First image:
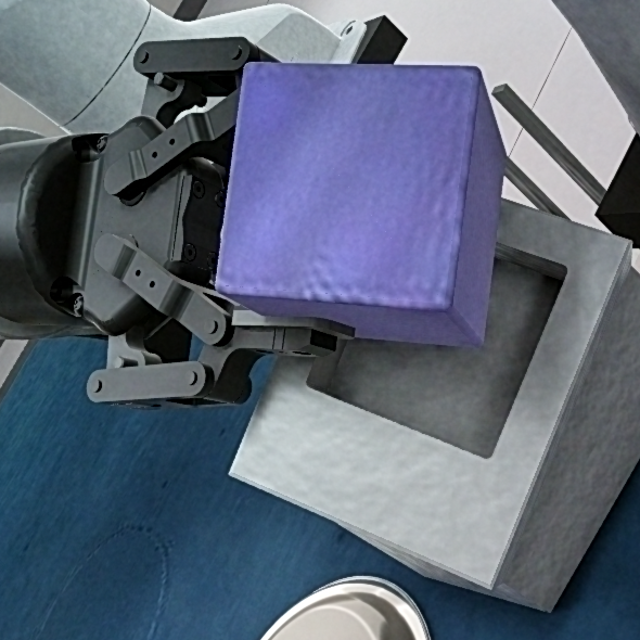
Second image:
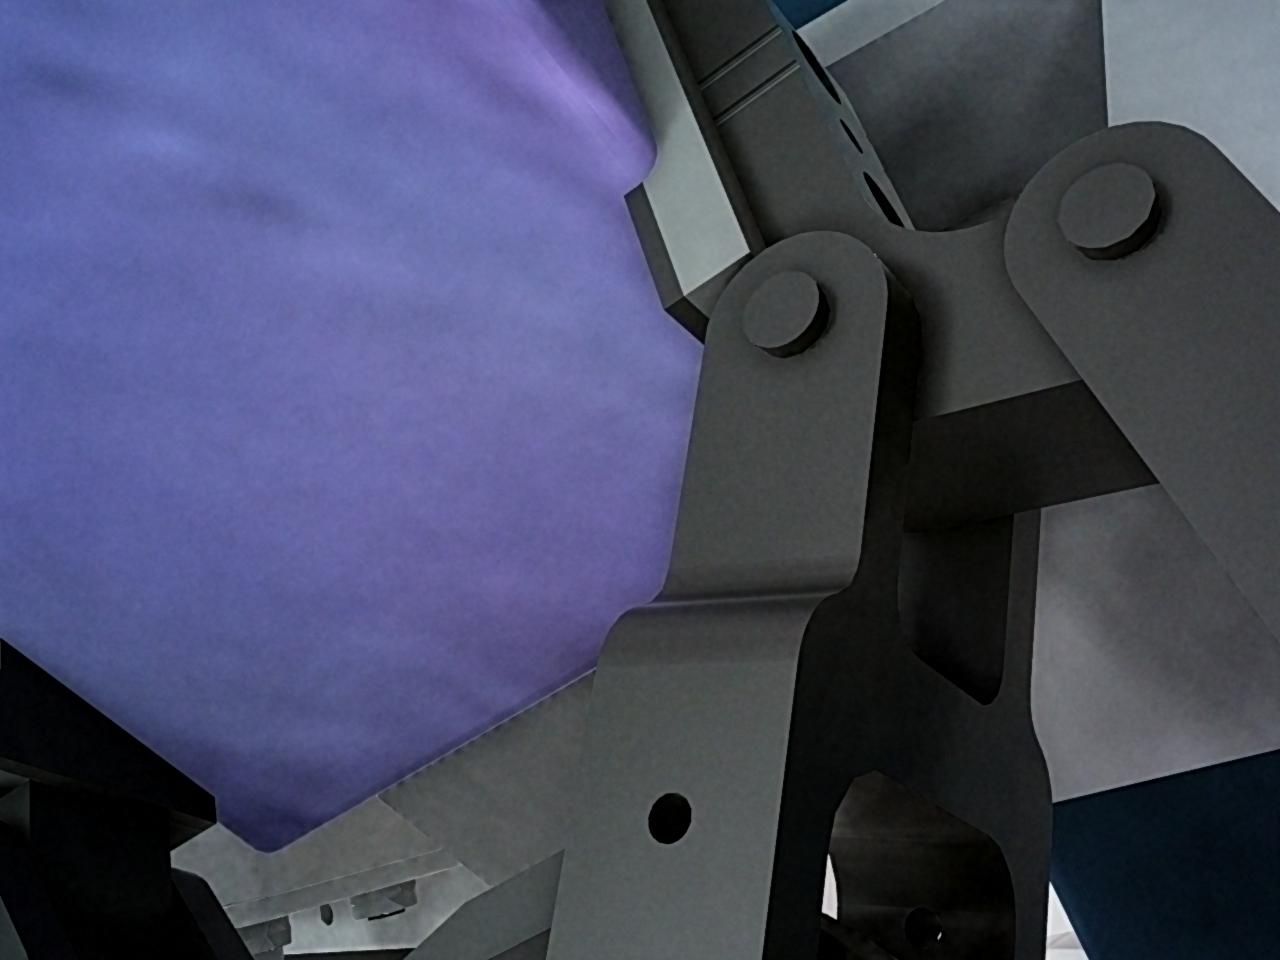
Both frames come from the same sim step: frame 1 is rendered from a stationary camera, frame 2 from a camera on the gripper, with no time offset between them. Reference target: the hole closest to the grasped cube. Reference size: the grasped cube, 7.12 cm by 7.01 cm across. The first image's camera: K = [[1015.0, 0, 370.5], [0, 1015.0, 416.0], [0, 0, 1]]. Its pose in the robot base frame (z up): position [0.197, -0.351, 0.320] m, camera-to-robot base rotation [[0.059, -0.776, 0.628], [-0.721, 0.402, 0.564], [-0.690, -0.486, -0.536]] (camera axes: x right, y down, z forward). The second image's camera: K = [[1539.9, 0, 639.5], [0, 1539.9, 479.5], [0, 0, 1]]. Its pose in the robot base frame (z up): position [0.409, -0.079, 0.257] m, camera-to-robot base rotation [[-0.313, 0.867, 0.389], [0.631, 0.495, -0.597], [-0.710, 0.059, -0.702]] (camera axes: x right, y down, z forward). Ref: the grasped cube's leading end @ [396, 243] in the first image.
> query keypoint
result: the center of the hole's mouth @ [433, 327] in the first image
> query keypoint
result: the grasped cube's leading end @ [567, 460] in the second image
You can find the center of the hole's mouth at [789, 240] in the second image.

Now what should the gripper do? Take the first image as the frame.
Roll the grasped cube 15 degrees clockwise, as seen from its back end. Move the grasped cube 13 mm right and 31 mm down in the image. Then slide it straight in.
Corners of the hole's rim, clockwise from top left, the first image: [378, 201], [569, 267], [491, 461], [304, 385]
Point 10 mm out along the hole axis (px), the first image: [428, 322]
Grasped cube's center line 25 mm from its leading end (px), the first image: [380, 224]
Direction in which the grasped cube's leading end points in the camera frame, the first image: [0.23, 0.08, 0.97]
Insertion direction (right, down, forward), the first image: [0.24, 0.09, 0.97]
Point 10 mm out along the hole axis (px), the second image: [735, 170]
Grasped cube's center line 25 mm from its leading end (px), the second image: [405, 288]
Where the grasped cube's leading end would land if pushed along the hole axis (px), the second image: [575, 468]
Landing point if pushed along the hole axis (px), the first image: [397, 243]
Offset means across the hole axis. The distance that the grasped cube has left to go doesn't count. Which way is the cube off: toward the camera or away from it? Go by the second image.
Toward the camera, 7 mm.
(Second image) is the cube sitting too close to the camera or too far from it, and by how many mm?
too close to the camera, 7 mm
